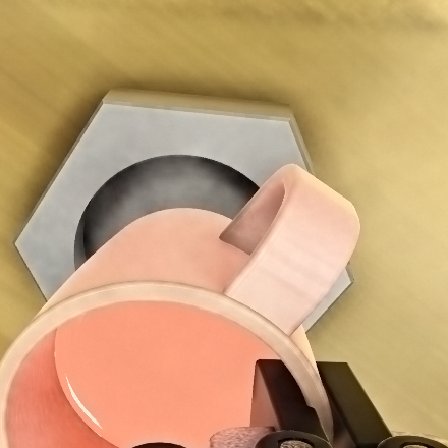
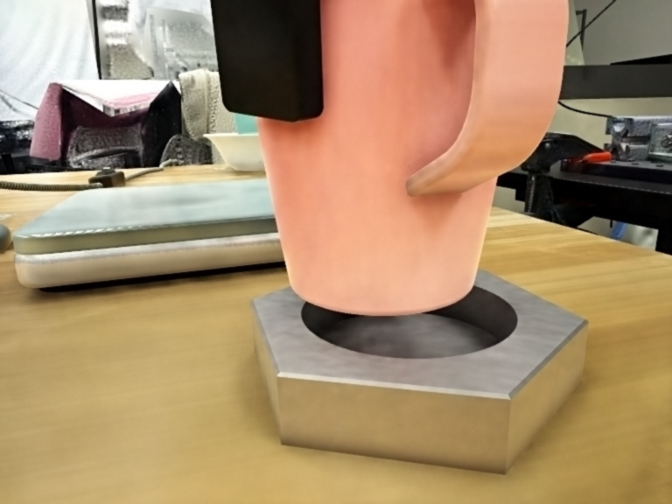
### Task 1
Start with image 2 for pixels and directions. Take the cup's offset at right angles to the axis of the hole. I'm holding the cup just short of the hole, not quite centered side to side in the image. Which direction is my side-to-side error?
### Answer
Leftward.
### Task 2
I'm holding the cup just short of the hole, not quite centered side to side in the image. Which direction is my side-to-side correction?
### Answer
Rightward.
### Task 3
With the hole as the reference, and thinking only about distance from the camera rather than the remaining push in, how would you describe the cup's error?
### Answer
Further from the camera than the target
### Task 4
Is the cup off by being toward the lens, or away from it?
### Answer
Away from the lens, 1.5 mm.
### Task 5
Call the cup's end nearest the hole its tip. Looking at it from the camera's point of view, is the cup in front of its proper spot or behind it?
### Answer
behind
